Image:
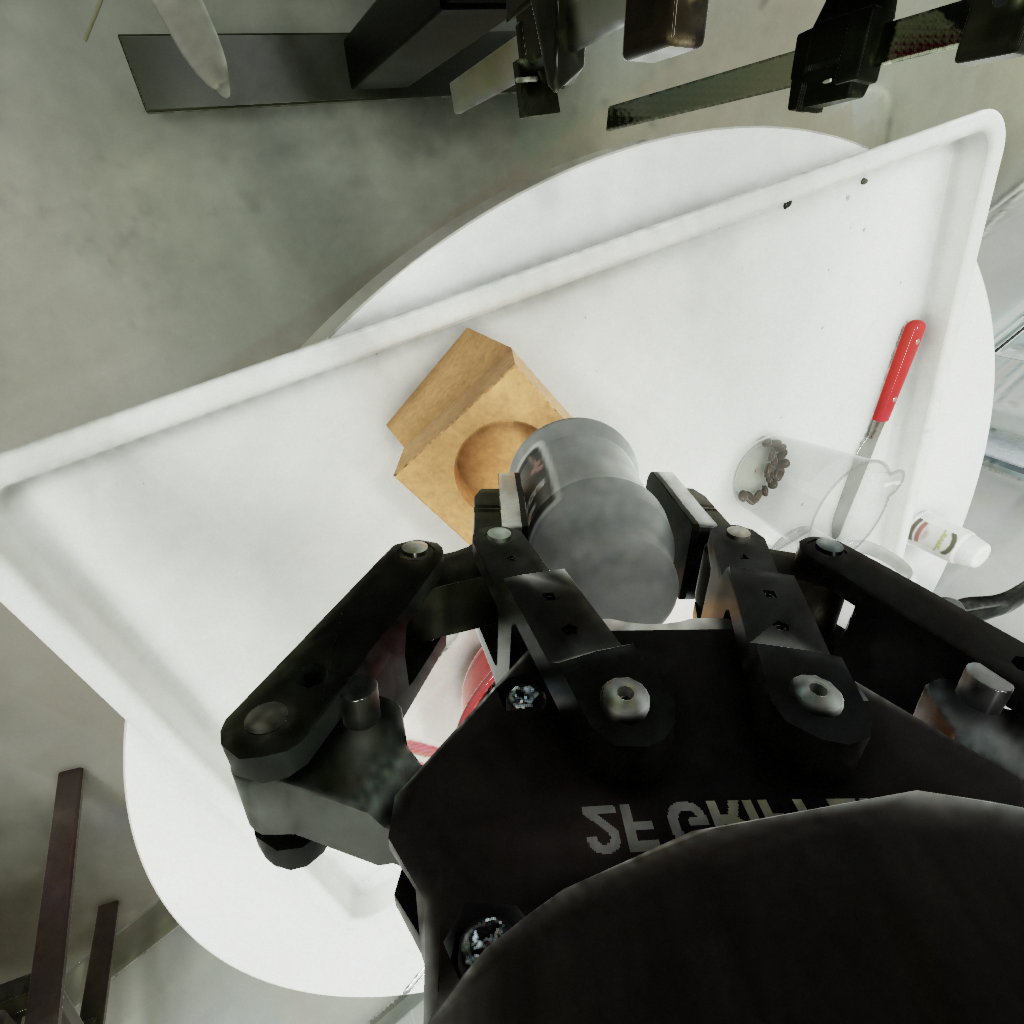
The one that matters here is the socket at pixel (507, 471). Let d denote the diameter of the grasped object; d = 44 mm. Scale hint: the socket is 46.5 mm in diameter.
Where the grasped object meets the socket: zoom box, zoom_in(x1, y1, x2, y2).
zoom_in(280, 230, 720, 670)
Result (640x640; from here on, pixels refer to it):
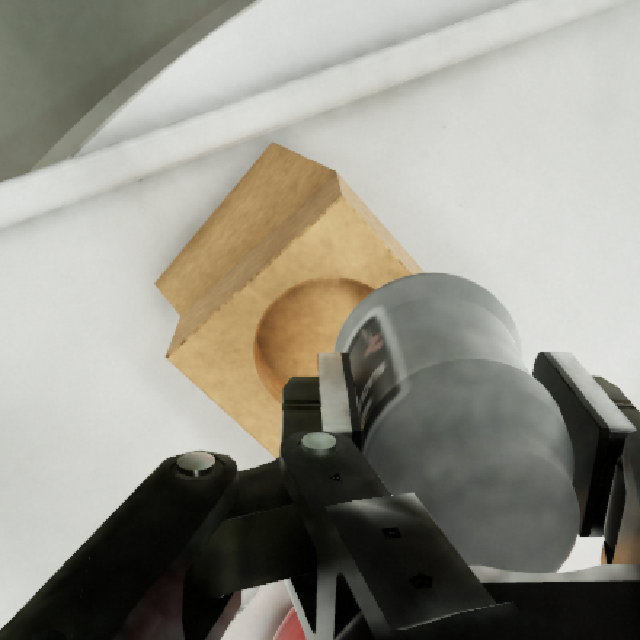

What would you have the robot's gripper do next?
Move the grasped object 24 mm left and 14 mm to the far side. Then guide it straight in.

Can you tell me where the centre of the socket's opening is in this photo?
[330, 351]

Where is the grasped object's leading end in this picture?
[425, 363]

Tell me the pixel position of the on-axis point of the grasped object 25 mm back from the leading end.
[444, 410]

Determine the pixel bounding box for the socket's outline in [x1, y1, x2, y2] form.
[253, 277, 407, 419]

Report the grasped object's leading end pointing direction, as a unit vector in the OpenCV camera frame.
[-0.06, -0.44, 0.89]

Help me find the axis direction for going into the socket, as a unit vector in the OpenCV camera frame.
[-0.04, -0.45, 0.89]

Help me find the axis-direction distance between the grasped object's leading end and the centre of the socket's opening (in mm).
53

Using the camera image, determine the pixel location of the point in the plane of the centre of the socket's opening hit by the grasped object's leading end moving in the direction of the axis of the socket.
[399, 291]

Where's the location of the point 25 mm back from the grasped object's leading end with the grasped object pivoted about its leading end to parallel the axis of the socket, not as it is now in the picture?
[443, 411]

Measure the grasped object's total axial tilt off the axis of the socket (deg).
1
